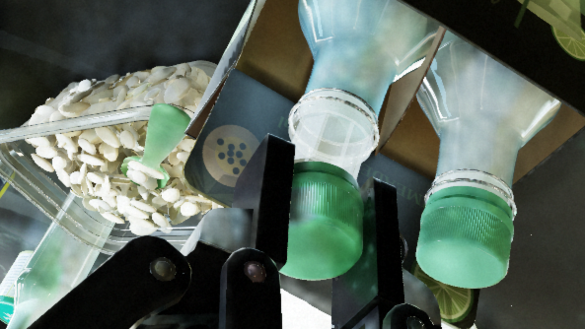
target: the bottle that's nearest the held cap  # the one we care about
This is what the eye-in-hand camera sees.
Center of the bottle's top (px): [316, 178]
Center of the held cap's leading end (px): [313, 194]
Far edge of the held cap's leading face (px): [304, 224]
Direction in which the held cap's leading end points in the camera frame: [0.06, -0.69, 0.72]
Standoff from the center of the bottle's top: 6 mm
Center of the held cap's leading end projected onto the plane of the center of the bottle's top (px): [318, 177]

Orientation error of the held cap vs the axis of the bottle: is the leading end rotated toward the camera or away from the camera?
Away

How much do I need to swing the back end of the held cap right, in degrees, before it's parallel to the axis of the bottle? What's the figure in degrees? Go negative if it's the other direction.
-12

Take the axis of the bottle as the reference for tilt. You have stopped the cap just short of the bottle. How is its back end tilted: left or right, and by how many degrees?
Right, 12°

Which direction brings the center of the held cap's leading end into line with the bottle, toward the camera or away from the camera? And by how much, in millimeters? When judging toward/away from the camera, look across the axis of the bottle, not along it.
Away, 1 mm
